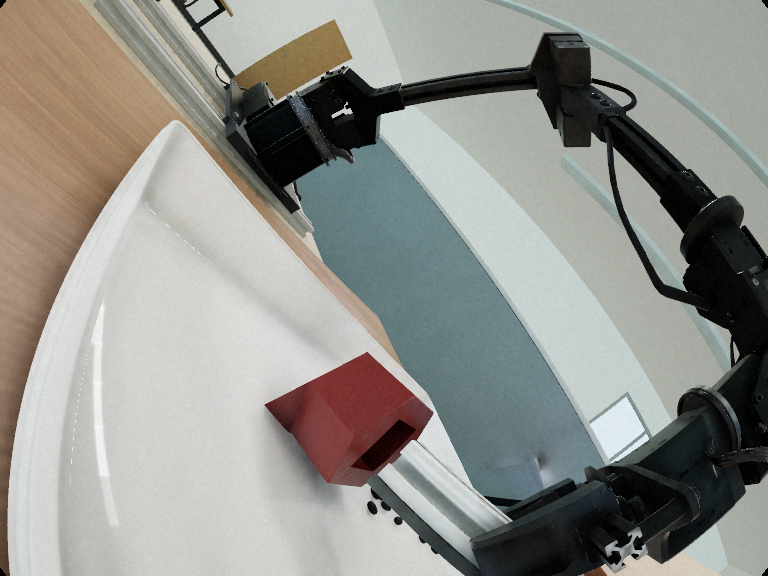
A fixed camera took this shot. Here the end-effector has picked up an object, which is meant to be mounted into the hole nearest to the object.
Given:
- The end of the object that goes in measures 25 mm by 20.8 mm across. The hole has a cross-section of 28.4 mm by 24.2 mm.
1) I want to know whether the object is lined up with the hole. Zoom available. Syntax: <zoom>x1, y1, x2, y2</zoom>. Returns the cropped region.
<zoom>240, 346, 470, 576</zoom>
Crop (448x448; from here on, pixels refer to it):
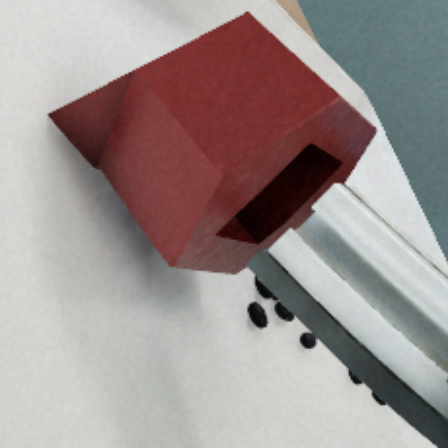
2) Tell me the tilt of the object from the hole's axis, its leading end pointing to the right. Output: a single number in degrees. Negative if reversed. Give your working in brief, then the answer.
Leading end at (302, 223)
30 mm back along its center line: (403, 319)
If it were straight, that would be at (400, 320)
The difference has a component of 2.8 px to the right
At about 5.0 px/mm, that's 2.8 / 5.0 = 0.6 mm
Its tail end leans asin(0.6 / 30) = 1° that way, so its leading end points to the left
Answer: -1
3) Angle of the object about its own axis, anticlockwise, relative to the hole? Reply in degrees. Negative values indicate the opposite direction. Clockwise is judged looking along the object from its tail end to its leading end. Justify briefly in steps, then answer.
Across its leading end, its midline runs from (262, 262) to (342, 182)
Matched to the hole, that would run from (261, 262) to (342, 182)
So it's rolled about 1° anticlockwise
Answer: 1
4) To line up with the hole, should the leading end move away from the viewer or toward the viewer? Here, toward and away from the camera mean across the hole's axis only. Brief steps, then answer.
Leading end at (302, 223), hole at (283, 198)
Gap along the axis ≈ 8.2 mm
Pushed straight in, it lands at (277, 198)
Its miss has a component of 3.7 px toward the viewer
Scale that way ≈ 1.67 px/mm
Offset = 3.7 / 1.67 = 2.2 mm
Answer: away
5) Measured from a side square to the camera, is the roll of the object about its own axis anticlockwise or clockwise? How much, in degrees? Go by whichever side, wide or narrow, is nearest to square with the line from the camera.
anticlockwise, 12°
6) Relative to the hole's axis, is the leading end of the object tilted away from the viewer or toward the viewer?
toward
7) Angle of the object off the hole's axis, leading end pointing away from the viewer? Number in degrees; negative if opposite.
-8
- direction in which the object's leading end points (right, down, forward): [-0.67, -0.51, 0.54]
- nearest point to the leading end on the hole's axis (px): (307, 222)
